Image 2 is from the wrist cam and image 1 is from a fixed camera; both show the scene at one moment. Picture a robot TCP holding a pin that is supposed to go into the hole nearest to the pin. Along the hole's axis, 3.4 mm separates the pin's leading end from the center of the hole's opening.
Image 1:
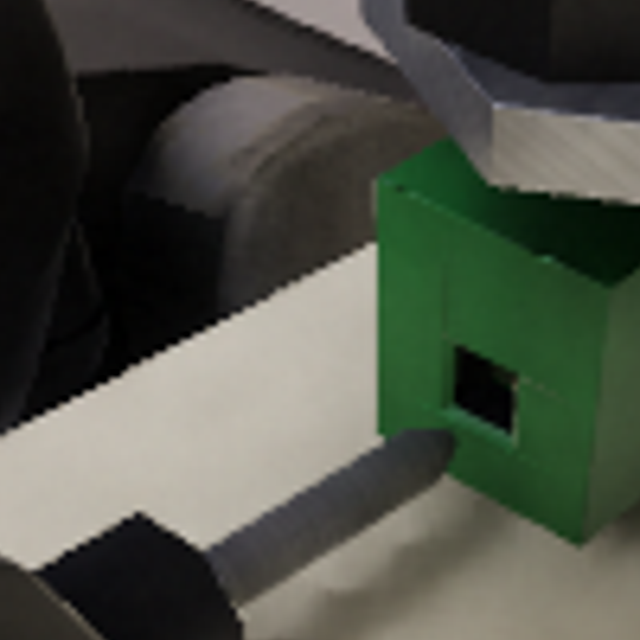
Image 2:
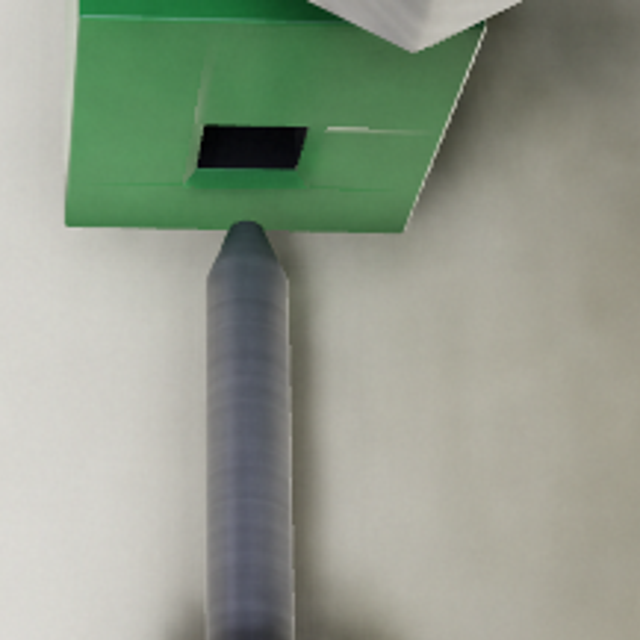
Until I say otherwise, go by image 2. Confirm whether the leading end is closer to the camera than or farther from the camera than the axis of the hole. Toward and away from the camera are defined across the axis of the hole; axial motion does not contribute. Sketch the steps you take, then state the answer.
Image 2: leading end at [246, 225], hole at [252, 153]
Image 1: leading end at [450, 438], hole at [481, 393]
Let g be the gap along the axis, d the offset away from image 2's camera, and s the offset to the right in image 2
s ≈ -0.4 mm
In image 2 it looks 4.2 mm out along the axis: 0.88 g + 0.47 d = 4.2
In image 1 it looks 1.5 mm across the axis (down is positive): 0.71 d + 0.7 s = 1.5
Solving: g = 3.4 mm, d = 2.5 mm
=> Farther
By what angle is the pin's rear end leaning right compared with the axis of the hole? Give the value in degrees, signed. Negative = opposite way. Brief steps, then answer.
Leading end at [246, 225]
20 mm back along its center line: [248, 530]
If it were straight, that would be at [248, 539]
The difference has a component of 0.5 px right
At about 17.36 px/mm, that's 0.5 / 17.36 = 0.0 mm
Its rear end leans asin(0.0 / 20) = 0° that way
=> 0
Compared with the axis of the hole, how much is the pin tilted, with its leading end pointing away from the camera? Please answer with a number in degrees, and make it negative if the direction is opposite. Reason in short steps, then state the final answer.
If it were straight, the pin would be seen about 64° from end-on
It's seen about 60° from end-on
Its rear end leans 64 - 60 = 4° closer to the camera, so its leading end points farther from the camera
=> 4
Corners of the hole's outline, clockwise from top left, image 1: [451, 345], [513, 376], [510, 441], [450, 410]
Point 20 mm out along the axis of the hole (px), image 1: [305, 516]
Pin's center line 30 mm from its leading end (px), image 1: [168, 613]
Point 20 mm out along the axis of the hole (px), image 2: [254, 468]
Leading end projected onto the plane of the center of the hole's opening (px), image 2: [245, 173]
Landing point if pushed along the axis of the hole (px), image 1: [478, 418]
